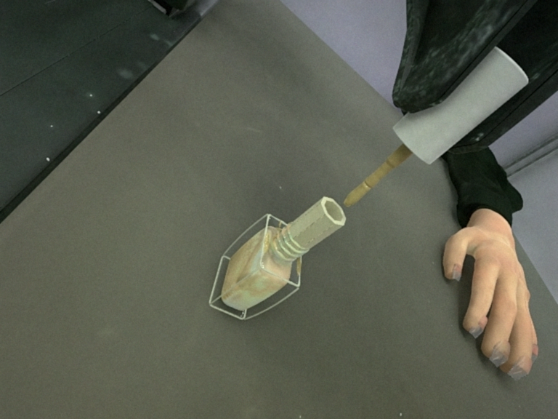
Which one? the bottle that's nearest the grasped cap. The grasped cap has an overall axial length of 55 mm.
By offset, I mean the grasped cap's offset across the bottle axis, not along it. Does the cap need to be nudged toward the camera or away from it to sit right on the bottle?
Toward it
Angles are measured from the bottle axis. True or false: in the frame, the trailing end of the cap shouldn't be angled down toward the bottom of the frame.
False
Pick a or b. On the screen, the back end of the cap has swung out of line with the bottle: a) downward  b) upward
b
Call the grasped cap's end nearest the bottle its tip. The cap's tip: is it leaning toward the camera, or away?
toward
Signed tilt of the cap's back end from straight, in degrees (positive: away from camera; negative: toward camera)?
+3.6°
